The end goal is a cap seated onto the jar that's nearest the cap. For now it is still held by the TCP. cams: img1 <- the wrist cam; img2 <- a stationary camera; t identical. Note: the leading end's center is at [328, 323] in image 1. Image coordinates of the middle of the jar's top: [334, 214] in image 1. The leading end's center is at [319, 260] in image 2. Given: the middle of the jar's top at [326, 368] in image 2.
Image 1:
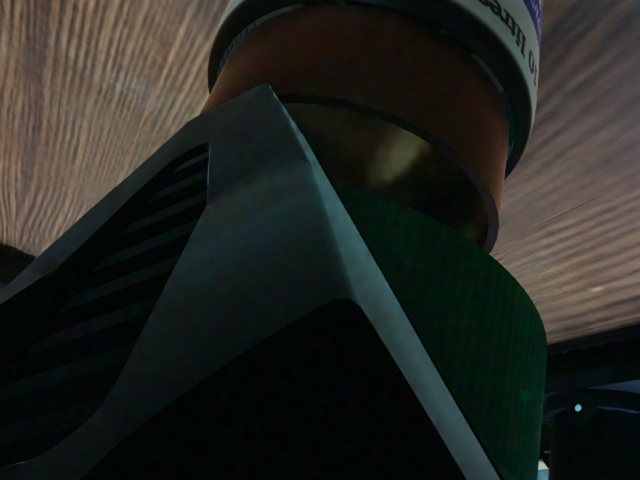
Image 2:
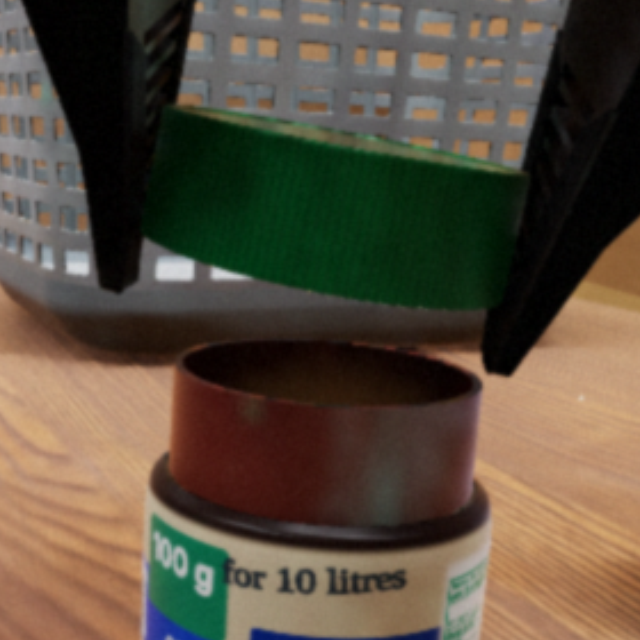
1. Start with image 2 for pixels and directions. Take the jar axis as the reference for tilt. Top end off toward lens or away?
toward

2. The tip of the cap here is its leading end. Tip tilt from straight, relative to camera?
2° away from the camera.

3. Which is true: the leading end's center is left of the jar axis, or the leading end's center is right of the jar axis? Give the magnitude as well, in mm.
left, 2.7 mm

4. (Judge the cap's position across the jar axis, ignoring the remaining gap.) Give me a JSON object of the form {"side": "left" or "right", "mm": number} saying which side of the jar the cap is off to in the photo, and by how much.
{"side": "left", "mm": 2.7}

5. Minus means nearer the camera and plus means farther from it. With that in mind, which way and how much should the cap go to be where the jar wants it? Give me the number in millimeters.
+3.4 mm

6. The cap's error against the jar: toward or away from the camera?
Toward

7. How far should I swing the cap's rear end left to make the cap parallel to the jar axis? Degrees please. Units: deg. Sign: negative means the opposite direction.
8

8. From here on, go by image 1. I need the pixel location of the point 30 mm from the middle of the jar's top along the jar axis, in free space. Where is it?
[289, 366]

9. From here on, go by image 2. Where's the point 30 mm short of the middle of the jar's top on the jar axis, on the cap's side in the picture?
[337, 213]

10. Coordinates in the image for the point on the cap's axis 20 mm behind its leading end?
[341, 153]

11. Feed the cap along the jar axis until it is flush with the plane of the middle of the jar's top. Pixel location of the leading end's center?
[311, 371]

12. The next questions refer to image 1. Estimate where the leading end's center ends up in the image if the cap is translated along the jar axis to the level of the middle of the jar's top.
[356, 220]
